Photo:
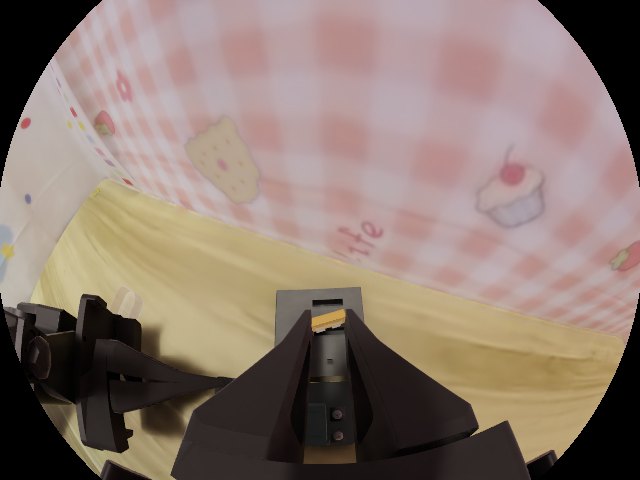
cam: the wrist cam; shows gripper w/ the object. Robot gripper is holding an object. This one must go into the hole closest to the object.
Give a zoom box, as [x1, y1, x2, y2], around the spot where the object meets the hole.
[290, 270, 390, 370]
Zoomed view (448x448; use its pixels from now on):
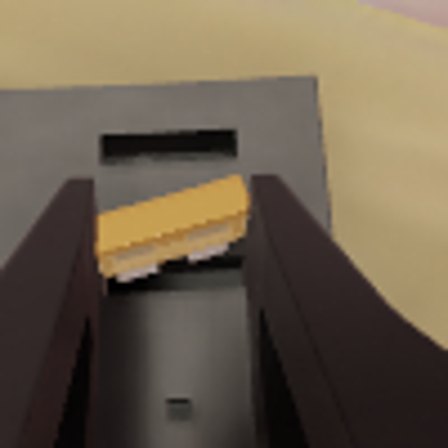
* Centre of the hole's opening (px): [173, 275]
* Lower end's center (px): [173, 265]
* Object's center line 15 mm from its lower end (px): [168, 223]
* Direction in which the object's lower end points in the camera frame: [0.07, 0.66, 0.75]
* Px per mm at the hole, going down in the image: 7.3
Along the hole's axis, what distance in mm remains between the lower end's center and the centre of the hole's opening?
Can't tell exactly from nearly end-on: about 0 to 8 mm. A look from the side would settle it.
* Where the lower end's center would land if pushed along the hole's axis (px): [173, 272]
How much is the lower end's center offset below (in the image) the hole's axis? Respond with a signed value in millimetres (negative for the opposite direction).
0
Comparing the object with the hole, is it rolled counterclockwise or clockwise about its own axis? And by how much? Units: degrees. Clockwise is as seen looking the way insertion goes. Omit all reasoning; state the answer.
Counterclockwise, 15 degrees
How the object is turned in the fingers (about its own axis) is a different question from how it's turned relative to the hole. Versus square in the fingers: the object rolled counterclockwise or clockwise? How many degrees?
Counterclockwise, 16 degrees
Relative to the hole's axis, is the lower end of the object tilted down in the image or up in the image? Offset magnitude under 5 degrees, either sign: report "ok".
Down
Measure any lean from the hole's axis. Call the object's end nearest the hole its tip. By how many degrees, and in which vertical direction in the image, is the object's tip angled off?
9° down
